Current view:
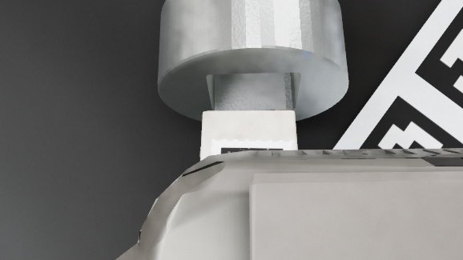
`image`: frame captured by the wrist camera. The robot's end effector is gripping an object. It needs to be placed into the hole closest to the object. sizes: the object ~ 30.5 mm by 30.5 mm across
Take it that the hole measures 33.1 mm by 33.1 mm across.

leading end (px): (248, 134)
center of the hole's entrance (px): (254, 93)
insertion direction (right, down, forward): [-0.04, -0.92, 0.40]
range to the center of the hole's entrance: 20.3 cm
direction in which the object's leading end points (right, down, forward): [-0.04, -0.79, 0.61]

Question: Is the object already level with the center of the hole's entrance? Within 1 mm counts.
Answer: no
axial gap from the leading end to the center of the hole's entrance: 19 mm
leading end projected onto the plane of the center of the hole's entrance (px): (247, 86)

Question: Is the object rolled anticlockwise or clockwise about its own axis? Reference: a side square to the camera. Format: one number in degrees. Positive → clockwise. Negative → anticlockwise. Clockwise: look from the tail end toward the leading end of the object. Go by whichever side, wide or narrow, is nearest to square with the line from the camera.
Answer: 1

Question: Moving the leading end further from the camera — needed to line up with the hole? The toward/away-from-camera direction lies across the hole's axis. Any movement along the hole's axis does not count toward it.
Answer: yes

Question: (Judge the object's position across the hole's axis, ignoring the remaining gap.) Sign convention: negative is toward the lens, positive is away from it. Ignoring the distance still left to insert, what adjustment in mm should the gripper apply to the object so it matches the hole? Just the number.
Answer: 6

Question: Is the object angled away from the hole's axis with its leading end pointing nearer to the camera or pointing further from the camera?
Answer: further

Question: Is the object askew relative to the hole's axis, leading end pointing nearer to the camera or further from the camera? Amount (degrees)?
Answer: further, 14 deg
